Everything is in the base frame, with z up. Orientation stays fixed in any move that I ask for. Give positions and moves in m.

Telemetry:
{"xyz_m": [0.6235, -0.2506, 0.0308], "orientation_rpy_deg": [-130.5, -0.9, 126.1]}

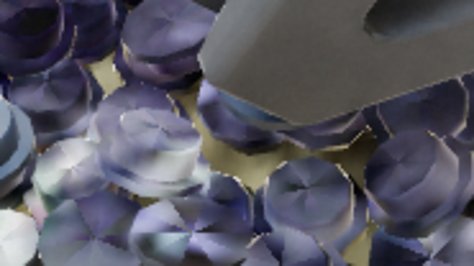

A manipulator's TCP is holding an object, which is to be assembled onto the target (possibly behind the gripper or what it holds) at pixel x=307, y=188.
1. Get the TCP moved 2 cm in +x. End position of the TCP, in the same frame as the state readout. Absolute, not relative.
[0.6435, -0.2506, 0.0308]
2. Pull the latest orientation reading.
[-130.5, -0.9, 126.1]
